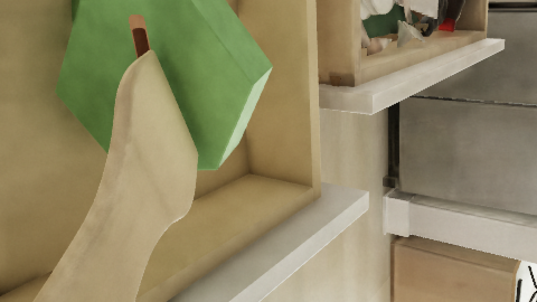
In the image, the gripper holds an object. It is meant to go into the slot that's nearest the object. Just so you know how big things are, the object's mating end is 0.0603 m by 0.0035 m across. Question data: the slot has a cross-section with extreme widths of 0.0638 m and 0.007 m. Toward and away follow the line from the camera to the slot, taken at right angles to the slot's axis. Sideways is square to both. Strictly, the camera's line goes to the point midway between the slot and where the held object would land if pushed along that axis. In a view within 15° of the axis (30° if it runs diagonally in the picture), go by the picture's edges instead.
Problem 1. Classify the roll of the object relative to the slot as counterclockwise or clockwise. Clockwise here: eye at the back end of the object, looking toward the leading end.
Counterclockwise
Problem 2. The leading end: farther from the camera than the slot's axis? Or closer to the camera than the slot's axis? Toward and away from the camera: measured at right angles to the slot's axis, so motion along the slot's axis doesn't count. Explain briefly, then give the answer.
Leading end at (174, 103), slot at (151, 88)
Gap along the axis ≈ 4.4 mm
Pushed straight in, it lands at (178, 100)
Its miss has a component of 14.4 px closer to the camera
Scale that way ≈ 1.7 px/mm
Offset = 14.4 / 1.7 = 8.5 mm
=> Closer
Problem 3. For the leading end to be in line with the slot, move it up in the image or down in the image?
Up
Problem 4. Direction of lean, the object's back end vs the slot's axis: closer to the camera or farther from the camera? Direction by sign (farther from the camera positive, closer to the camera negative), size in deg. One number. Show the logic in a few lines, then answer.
Leading end at (174, 103)
50 mm back along its center line: (160, 134)
If it were straight, that would be at (120, 143)
The difference has a component of 32.3 px closer to the camera
At about 2.06 px/mm, that's 32.3 / 2.06 = 15.7 mm
Its back end leans asin(15.7 / 50) = 18° that way, so its leading end points farther from the camera
=> -18
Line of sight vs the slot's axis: 33 degrees
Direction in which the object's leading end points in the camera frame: [-0.23, -0.25, 0.94]
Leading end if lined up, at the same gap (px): (146, 91)
